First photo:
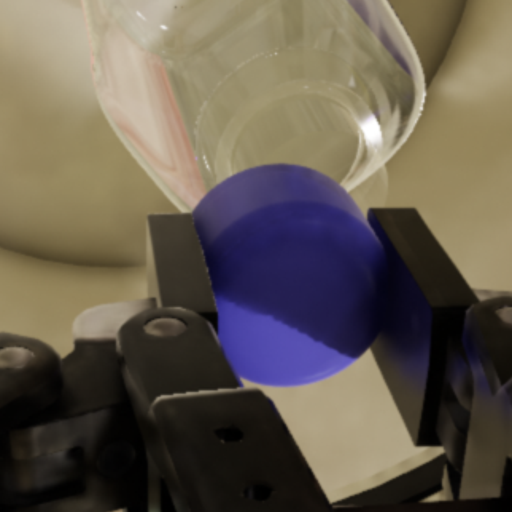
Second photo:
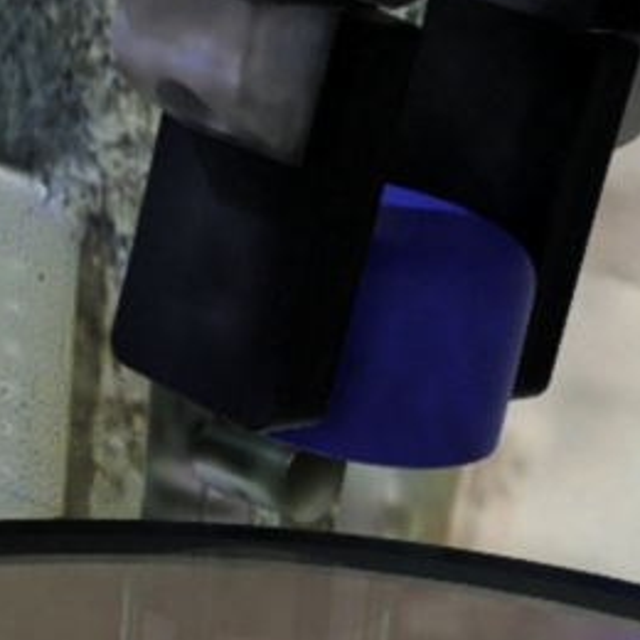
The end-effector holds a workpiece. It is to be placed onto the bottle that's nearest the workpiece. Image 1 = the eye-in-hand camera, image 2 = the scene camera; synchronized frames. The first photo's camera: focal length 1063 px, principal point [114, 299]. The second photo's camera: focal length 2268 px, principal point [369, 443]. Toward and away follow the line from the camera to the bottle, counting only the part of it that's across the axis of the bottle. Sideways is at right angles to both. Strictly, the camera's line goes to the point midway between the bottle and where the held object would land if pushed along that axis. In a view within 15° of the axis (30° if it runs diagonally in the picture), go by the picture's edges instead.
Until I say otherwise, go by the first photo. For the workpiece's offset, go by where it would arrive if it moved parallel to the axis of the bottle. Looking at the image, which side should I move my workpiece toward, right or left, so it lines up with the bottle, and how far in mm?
Right, 10.9 mm
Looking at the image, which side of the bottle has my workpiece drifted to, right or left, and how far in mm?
Left, 10.9 mm
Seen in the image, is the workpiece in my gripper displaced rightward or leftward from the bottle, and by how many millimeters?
Leftward, 10.9 mm
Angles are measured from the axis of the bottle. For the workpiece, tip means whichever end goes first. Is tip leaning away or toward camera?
away
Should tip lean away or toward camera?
toward
